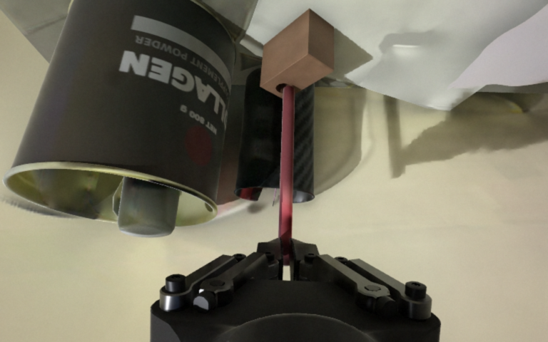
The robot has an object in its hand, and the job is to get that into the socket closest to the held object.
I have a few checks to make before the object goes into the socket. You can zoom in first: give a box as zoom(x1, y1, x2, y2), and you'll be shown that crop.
zoom(240, 50, 340, 150)
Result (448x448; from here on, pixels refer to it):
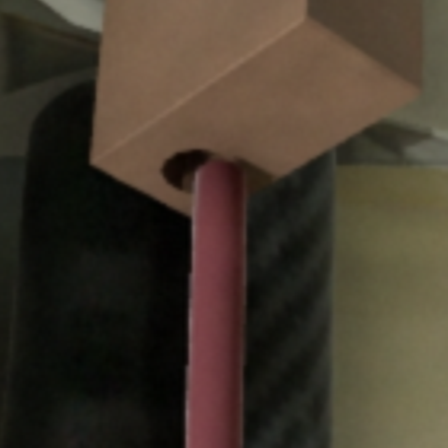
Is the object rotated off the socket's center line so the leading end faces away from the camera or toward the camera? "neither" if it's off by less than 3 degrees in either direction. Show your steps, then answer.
If it were straight, the object would be seen about 55° from end-on
It's seen about 55° from end-on
Its rear end leans 55 - 55 = 0°
Final answer: neither
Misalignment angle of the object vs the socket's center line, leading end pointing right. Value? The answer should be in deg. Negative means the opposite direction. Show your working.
Leading end at [221, 171]
30 mm back along its center line: [217, 326]
If it were straight, that would be at [212, 326]
The difference has a component of 4.3 px right
At about 6.21 px/mm, that's 4.3 / 6.21 = 0.7 mm
Its rear end leans asin(0.7 / 30) = 1° that way, so its leading end points left
Final answer: -1
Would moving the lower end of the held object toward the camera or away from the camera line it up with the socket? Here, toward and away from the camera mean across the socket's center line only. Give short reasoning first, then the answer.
Leading end at [221, 171], socket at [199, 172]
Gap along the axis ≈ 1.2 mm
Pushed straight in, it lands at [221, 165]
Its miss has a component of 8.0 px toward the camera
Scale that way ≈ 3.46 px/mm
Offset = 8.0 / 3.46 = 2.3 mm
Final answer: Away
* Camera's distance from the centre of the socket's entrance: 28.4 cm
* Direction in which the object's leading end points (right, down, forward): [0.04, -0.92, 0.38]
